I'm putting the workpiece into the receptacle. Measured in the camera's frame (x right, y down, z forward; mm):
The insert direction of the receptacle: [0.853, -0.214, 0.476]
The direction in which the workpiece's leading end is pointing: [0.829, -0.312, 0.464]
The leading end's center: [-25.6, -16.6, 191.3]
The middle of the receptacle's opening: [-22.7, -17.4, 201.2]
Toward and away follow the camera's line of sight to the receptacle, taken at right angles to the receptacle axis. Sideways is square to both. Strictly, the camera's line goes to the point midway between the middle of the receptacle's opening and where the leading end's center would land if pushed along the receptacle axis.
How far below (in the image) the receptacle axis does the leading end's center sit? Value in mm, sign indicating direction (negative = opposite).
-0.8
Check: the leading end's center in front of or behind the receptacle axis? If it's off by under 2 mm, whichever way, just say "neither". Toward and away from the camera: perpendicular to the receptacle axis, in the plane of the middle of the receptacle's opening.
in front
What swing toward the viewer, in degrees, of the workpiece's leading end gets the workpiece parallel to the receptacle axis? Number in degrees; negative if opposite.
0
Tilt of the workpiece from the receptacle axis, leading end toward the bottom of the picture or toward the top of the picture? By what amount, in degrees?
up, 6°
